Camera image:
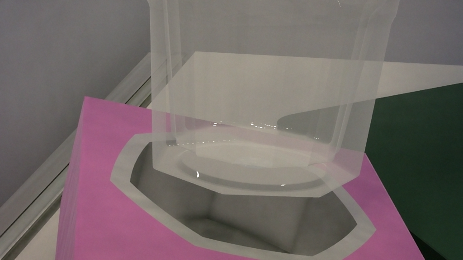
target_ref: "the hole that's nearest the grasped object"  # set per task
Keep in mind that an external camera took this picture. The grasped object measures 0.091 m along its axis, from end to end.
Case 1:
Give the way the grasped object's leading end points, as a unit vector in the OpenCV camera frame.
[-0.08, 0.97, 0.24]
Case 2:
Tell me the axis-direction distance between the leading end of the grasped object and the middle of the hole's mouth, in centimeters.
0.9 cm
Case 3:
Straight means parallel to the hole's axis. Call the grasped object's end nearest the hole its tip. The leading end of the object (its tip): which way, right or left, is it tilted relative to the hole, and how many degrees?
Right, 11°
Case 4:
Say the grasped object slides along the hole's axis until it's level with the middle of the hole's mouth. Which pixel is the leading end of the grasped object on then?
x=246, y=191
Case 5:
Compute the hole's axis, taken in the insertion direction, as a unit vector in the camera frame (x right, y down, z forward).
[-0.26, 0.89, 0.37]
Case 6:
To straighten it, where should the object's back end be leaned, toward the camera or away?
It should be leaned toward the camera.
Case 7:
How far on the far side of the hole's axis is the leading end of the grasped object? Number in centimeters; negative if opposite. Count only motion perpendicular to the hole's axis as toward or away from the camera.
0.0
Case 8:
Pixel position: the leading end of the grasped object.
x=253, y=166
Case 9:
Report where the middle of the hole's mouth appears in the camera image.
x=243, y=190
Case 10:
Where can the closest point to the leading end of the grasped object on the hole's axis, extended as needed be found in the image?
x=250, y=166
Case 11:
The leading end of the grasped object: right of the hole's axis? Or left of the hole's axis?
right
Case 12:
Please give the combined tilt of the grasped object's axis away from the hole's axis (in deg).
13 degrees
